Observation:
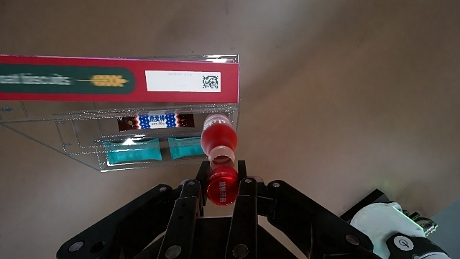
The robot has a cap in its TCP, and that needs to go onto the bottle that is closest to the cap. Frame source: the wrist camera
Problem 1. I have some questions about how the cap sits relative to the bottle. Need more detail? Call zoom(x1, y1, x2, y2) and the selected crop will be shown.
zoom(170, 100, 270, 200)
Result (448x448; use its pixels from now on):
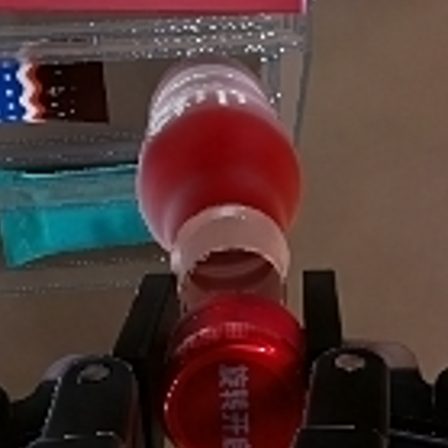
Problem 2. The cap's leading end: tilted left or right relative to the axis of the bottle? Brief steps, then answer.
Leading end at (238, 355)
10 mm back along its center line: (236, 382)
If it were straight, that would be at (242, 384)
The difference has a component of 5.0 px left
At about 5.41 px/mm, that's 5.0 / 5.41 = 0.9 mm
Its back end leans asin(0.9 / 10) = 5° that way, so its leading end points right
So: Right
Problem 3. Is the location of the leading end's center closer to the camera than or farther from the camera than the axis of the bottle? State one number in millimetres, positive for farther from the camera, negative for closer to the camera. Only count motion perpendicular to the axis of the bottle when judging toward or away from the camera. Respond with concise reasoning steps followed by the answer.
Leading end at (238, 355), bottle at (234, 295)
Gap along the axis ≈ 17.8 mm
Pushed straight on, it lands at (234, 312)
Its miss has a component of 17.0 px farther from the camera
Scale that way ≈ 4.13 px/mm
Offset = 17.0 / 4.13 = 4.1 mm
So: 4.1
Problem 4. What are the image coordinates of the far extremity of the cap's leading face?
(245, 419)
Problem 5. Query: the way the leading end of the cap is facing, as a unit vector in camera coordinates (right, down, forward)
[0.00, -0.21, 0.98]
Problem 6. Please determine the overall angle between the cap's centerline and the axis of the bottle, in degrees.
6°
